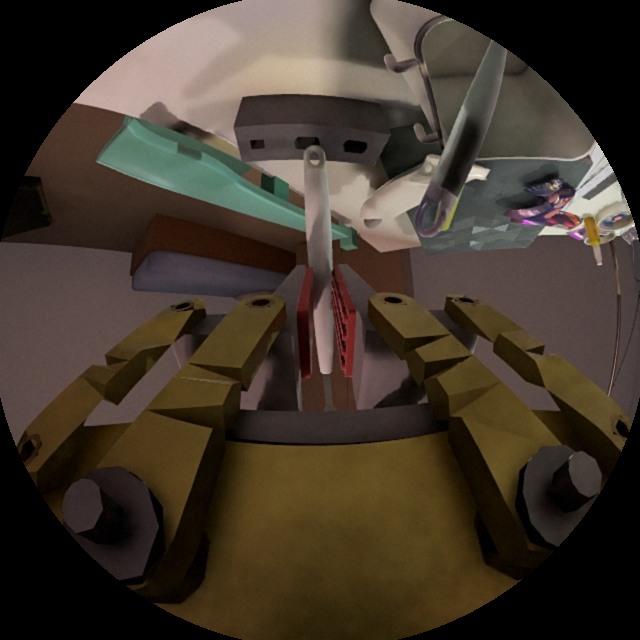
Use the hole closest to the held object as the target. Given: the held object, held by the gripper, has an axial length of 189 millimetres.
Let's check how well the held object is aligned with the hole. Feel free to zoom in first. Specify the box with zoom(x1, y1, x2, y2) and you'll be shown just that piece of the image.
zoom(260, 100, 370, 210)
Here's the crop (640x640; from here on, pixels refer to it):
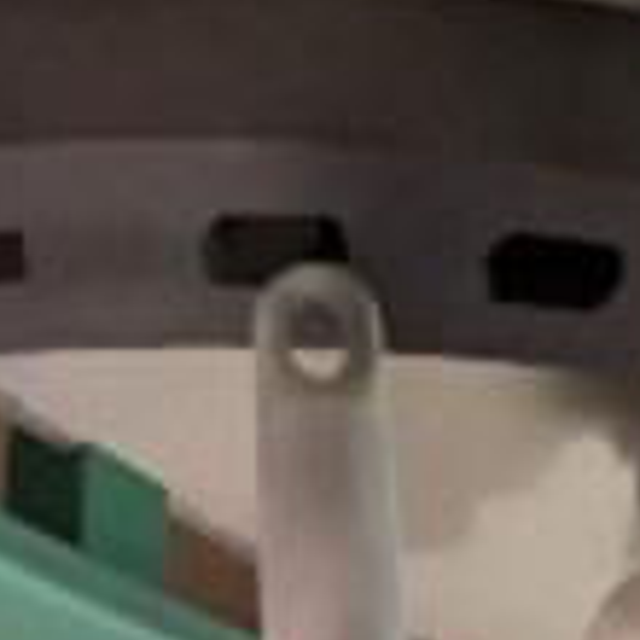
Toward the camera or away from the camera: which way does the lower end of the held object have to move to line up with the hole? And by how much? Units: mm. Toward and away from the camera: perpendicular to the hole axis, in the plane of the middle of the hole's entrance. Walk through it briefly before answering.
Leading end at (312, 273), hole at (273, 252)
Gap along the axis ≈ 4.3 mm
Pushed straight in, it lands at (311, 248)
Its miss has a component of 2.1 px toward the camera
Scale that way ≈ 5.87 px/mm
Offset = 2.1 / 5.87 = 0.4 mm
So: Away, 0.4 mm
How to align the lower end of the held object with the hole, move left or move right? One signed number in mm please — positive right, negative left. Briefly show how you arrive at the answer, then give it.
Leading end at (312, 273), hole at (273, 252)
Gap along the axis ≈ 4.3 mm
Pushed straight in, it lands at (311, 248)
Its miss has a component of 38.7 px right
Scale that way ≈ 9.01 px/mm
Offset = 38.7 / 9.01 = 4.3 mm
So: -4.3
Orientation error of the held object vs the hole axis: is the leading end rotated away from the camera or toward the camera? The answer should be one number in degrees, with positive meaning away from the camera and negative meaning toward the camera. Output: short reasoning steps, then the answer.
If it were straight, the held object would be seen about 45° from end-on
It's seen about 45° from end-on
Its rear end leans 45 - 45 = 0°
So: 0
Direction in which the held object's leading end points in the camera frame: [-0.05, -1.00, 0.02]
